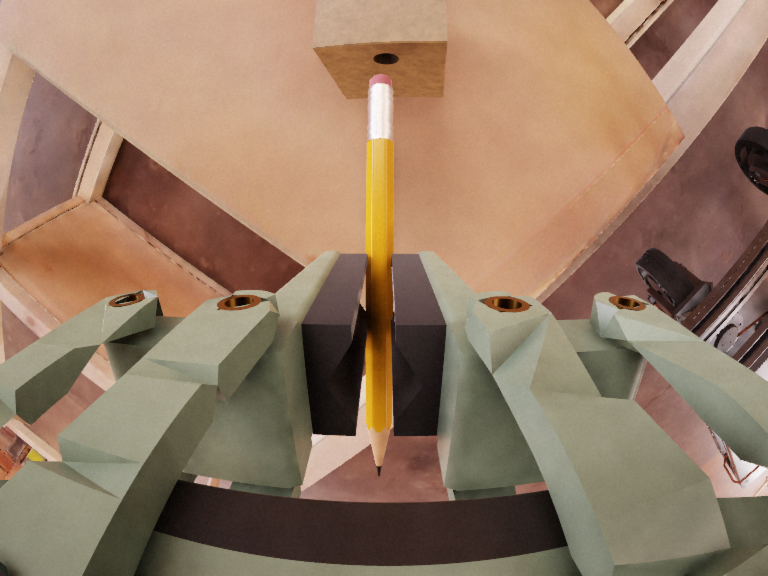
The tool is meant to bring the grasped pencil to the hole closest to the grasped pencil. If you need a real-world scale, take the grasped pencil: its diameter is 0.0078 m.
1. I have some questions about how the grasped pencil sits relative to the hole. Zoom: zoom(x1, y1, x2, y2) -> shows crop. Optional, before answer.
zoom(300, 0, 480, 180)
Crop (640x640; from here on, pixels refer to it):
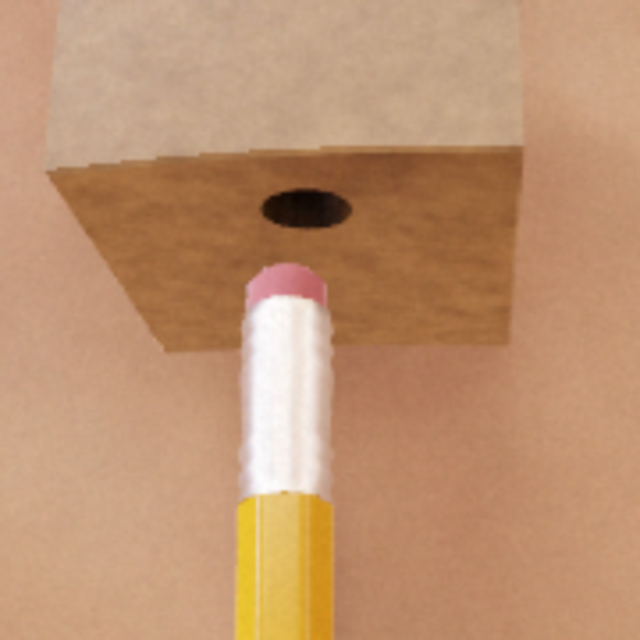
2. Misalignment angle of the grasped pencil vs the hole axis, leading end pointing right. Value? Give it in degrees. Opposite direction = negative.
-0.6
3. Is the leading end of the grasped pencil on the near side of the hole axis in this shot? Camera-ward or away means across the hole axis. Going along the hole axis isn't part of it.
yes
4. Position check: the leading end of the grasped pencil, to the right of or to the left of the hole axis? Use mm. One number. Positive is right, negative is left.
-1.5
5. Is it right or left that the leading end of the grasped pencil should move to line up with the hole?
right
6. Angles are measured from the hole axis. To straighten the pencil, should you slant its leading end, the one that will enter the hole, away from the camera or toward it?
toward
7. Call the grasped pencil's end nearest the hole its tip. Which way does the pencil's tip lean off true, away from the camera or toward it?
Away
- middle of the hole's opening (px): [306, 209]
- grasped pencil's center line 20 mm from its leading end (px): [285, 484]
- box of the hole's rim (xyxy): [260, 189, 352, 229]
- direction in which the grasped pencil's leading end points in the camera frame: [0.01, -1.00, -0.06]
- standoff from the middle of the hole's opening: 9.8 mm
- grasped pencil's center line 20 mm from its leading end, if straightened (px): [283, 490]
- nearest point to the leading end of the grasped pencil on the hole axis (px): [304, 301]
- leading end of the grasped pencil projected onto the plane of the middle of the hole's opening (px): [289, 182]
